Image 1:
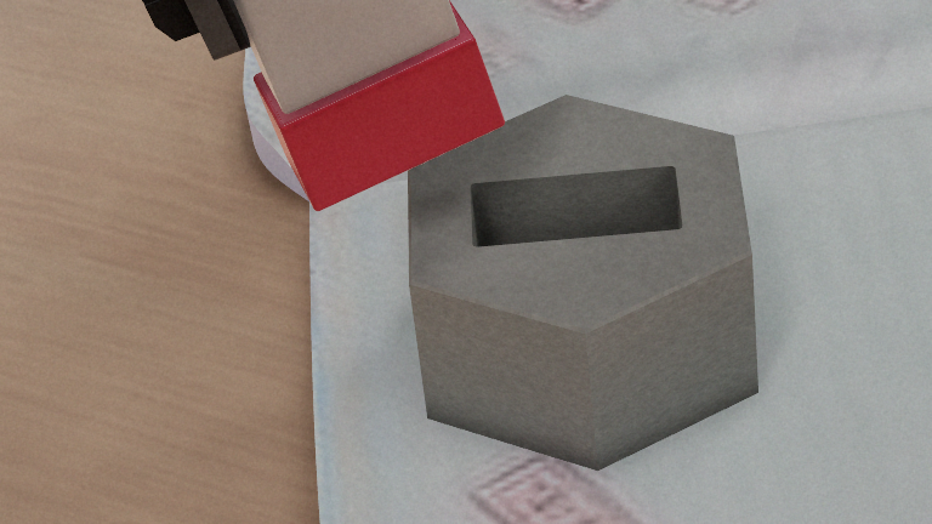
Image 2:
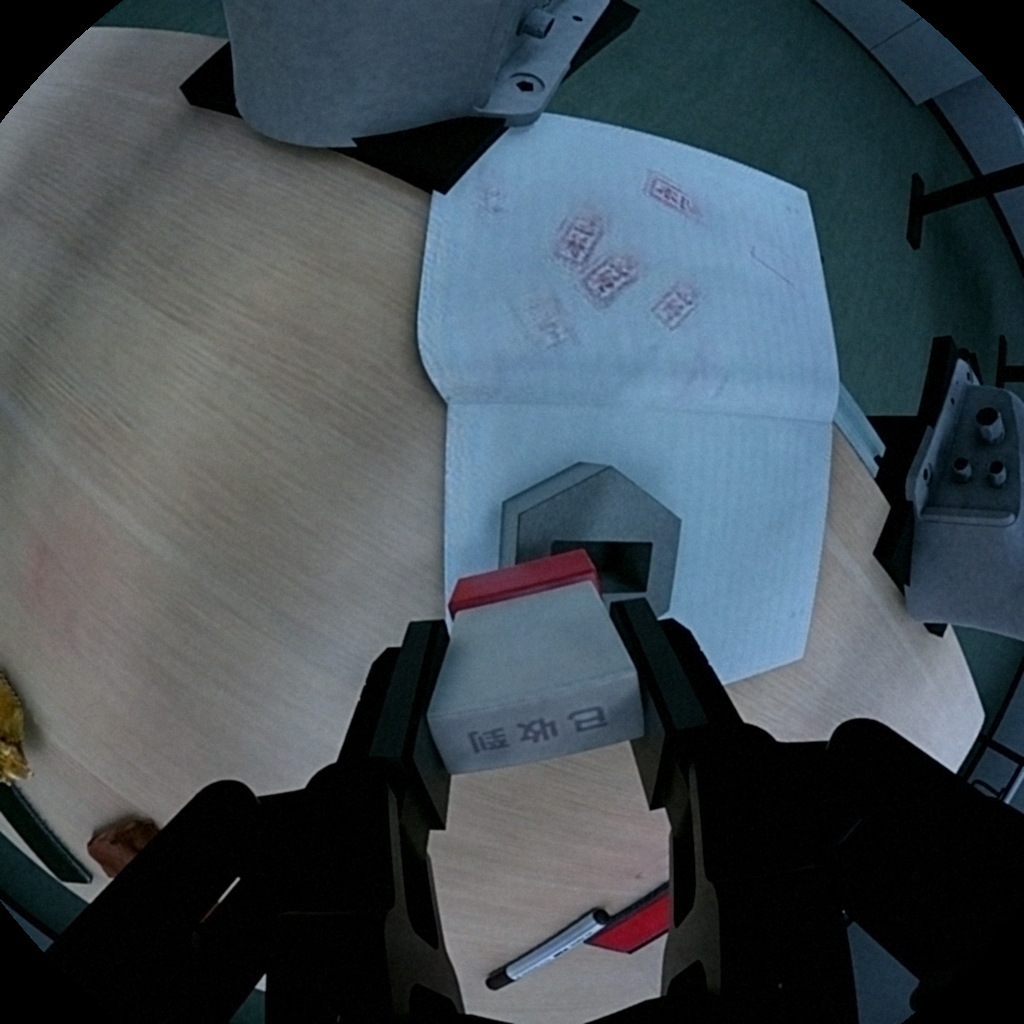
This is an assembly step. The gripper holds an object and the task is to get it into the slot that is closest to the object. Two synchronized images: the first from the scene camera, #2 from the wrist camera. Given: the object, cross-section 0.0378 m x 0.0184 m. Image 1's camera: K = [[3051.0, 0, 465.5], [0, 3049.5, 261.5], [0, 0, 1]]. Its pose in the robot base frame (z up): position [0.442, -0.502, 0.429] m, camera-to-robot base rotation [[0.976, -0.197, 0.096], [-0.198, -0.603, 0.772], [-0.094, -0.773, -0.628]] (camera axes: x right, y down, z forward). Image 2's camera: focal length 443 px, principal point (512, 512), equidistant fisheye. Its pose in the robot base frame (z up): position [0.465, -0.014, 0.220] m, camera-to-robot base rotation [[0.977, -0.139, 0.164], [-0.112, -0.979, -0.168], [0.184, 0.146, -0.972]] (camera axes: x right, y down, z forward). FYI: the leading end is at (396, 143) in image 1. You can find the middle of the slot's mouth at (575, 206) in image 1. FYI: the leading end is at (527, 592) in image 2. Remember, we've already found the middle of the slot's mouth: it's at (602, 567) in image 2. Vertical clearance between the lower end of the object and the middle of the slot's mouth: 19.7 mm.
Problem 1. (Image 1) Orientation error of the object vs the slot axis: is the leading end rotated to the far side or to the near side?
far side
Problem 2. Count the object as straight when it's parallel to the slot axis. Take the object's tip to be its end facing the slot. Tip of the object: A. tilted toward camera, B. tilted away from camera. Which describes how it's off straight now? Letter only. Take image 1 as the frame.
B
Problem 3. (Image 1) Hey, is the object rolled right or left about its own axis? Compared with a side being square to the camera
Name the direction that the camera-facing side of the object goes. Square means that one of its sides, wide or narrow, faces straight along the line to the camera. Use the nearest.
right
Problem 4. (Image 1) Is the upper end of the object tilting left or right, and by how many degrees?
Left, 11 degrees
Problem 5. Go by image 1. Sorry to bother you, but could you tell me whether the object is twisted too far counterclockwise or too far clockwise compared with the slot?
Counterclockwise
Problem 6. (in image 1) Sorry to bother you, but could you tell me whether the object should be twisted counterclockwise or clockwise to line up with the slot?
Clockwise
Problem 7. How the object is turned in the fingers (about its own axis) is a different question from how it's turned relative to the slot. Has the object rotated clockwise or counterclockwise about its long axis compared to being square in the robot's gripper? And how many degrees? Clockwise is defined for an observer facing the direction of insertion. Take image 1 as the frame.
counterclockwise, 8°
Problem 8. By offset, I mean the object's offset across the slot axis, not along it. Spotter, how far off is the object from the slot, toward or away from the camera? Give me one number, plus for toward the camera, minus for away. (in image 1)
+0.9 mm
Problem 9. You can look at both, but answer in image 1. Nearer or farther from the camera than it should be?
nearer
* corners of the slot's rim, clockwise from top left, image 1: (470, 183), (675, 165), (683, 229), (472, 247)
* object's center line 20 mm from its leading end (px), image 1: (363, 59)
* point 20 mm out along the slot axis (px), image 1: (567, 119)
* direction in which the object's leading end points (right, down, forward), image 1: [0.28, 0.72, 0.64]
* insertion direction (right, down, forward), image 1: [0.09, 0.77, 0.63]
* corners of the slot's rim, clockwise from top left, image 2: (551, 540), (653, 542), (646, 592), (547, 594)
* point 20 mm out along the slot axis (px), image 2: (625, 584)
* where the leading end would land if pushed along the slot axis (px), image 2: (514, 573)
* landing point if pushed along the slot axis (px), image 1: (407, 228)
